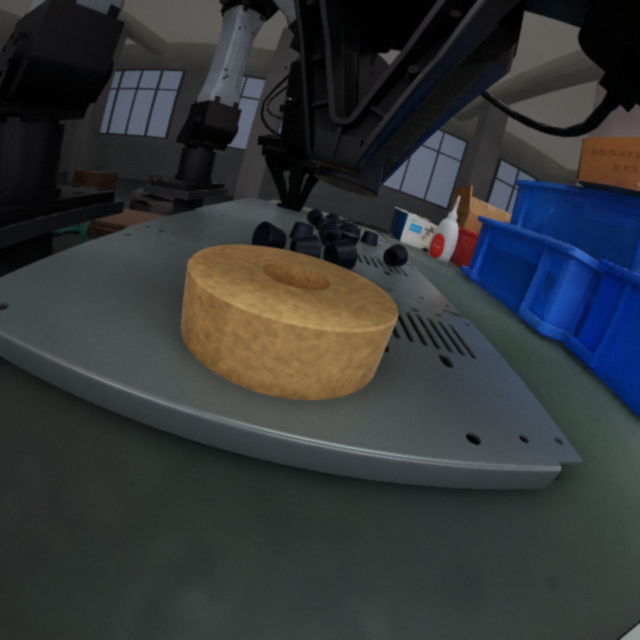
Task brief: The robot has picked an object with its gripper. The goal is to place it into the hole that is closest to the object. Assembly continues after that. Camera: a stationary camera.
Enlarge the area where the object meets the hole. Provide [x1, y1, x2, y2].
[220, 160, 400, 340]
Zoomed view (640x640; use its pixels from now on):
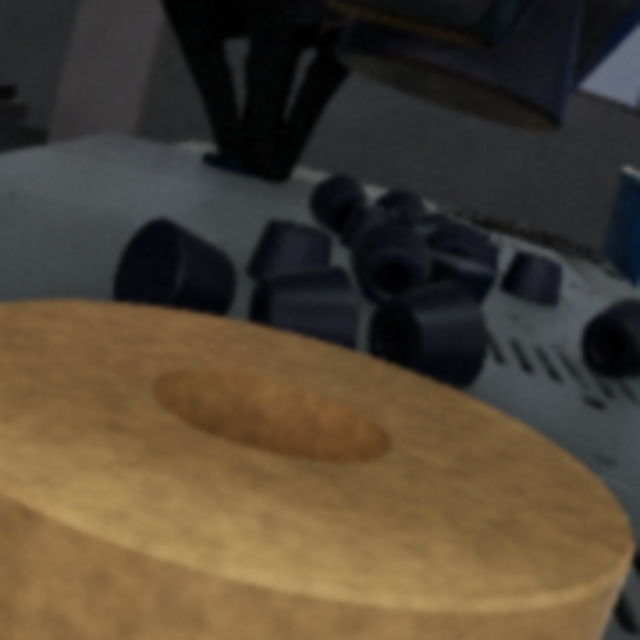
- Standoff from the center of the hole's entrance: 27.6 mm
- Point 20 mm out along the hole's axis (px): (338, 166)
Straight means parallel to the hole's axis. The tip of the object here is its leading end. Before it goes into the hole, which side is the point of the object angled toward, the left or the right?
It's angled toward the left.
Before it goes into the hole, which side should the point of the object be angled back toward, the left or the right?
It should be angled back toward the right.
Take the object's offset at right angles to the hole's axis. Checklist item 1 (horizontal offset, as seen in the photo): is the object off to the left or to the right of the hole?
Right
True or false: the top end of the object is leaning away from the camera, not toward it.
True
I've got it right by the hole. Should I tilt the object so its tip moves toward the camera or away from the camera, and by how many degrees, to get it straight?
Tip away from the camera, 7°
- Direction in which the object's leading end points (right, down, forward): [-0.31, 0.91, 0.28]
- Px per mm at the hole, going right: 12.7
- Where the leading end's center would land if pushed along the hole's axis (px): (350, 423)
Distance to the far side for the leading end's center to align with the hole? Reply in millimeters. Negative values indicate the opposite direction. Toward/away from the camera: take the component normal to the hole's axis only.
-2.9
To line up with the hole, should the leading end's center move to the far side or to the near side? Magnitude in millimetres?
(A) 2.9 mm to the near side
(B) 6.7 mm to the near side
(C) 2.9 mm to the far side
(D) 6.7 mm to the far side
A
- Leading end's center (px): (447, 93)
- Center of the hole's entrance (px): (272, 412)
